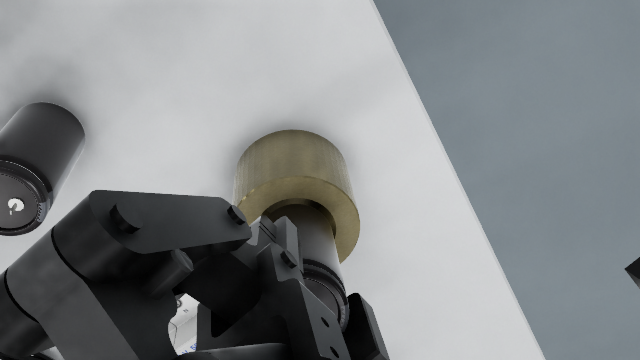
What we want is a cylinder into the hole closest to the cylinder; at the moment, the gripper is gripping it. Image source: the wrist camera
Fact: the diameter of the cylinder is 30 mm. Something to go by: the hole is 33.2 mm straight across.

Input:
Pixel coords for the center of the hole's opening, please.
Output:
(295, 231)
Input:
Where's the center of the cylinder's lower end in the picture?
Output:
(295, 238)
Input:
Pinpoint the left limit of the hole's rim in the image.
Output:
(255, 235)
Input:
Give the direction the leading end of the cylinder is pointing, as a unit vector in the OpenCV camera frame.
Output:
[-0.06, -0.26, 0.96]
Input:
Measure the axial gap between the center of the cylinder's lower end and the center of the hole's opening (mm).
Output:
4.3 mm
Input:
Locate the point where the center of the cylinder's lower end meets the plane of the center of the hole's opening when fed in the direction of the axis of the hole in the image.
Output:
(295, 231)
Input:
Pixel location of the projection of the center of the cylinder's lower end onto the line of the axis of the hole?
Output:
(296, 238)
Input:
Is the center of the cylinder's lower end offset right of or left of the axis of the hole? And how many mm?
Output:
Left, 0.2 mm
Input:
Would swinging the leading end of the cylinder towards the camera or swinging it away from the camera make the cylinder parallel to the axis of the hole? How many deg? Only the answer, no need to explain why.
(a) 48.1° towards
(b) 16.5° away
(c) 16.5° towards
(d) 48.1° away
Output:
c
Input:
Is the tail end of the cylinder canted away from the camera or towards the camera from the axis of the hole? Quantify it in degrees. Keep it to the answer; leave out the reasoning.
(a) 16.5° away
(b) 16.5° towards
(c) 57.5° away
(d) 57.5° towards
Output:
b
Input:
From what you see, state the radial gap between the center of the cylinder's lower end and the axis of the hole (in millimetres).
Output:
0.2 mm
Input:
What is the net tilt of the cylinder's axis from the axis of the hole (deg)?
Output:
16.5°
